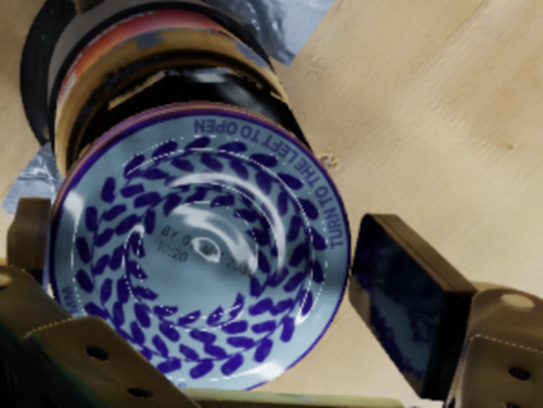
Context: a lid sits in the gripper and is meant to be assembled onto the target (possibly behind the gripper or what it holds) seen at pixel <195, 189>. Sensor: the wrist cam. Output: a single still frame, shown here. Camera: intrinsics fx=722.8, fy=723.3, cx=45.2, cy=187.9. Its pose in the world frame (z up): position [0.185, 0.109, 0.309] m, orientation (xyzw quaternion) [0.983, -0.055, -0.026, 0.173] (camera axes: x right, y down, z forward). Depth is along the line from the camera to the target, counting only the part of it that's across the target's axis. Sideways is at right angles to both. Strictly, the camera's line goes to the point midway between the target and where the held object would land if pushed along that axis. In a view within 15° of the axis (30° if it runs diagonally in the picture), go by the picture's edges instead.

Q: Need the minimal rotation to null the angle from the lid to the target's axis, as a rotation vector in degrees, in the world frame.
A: [9, -2, 0]
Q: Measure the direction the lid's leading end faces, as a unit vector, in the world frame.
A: [-0.03, -0.16, -0.99]
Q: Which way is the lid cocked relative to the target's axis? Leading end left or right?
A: left
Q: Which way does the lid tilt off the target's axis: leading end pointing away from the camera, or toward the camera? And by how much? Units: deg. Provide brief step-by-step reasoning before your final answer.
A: If it were straight, the lid would be seen about 27° from end-on
It's seen about 18° from end-on
Its back end leans 27 - 18 = 9° toward the camera, so its leading end points away from the camera
Answer: away, 9°
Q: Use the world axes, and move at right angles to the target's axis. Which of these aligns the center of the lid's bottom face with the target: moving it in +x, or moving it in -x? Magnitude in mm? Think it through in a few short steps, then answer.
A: Move right ≈ 6.2 mm, along [0.95, 0.31, 0.00]
Move away from the camera ≈ -3.7 mm, along [0.31, -0.95, 0.00]
x: 6.2 × 0.95 + -3.7 × 0.31 = 4.7 mm
Answer: +x, 4.7 mm
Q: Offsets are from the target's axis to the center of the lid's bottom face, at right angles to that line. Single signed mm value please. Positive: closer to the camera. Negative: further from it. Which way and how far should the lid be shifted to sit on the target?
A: 3.7
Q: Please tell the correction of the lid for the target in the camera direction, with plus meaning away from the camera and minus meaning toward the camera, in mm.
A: -3.7 mm
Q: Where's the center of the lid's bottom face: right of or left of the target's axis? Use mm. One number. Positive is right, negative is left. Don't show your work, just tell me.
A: -6.2
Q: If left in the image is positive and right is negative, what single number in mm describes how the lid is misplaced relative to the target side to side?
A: +6.2 mm
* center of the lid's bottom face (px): [192, 249]
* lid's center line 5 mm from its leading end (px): [196, 255]
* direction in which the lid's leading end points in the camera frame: [0.02, -0.18, 0.98]
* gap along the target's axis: 23.6 mm
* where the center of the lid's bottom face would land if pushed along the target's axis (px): [178, 210]
